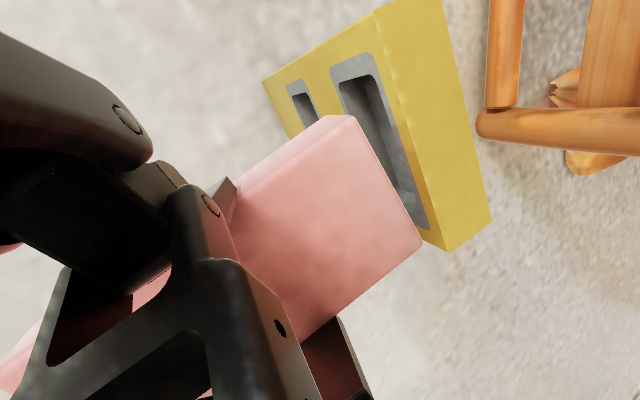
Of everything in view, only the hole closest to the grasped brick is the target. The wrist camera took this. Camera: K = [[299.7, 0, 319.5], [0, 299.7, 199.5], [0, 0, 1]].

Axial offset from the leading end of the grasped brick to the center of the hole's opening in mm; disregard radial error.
14 mm

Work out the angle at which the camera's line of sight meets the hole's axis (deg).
62°

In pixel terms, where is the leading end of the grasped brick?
[377, 178]

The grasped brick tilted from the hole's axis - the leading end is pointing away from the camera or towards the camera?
towards

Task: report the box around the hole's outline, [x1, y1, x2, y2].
[336, 72, 421, 216]

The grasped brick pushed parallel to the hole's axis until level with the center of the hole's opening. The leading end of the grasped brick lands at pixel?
[405, 161]

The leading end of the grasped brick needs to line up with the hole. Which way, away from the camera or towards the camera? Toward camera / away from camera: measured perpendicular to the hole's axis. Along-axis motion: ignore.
away

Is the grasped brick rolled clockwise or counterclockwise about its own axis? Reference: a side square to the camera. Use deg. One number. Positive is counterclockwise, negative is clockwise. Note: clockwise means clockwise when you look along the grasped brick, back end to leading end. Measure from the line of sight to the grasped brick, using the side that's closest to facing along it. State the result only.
-27

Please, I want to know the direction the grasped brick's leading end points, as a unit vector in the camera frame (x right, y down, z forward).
[0.80, -0.60, 0.10]

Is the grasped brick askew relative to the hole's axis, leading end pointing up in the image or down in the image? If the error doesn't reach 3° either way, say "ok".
up

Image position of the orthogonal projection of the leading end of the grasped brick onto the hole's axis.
[353, 164]

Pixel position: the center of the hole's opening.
[378, 149]

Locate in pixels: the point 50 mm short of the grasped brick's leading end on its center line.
[274, 257]

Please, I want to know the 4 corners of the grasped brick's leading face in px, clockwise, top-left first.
[328, 112], [355, 112], [427, 244], [393, 223]
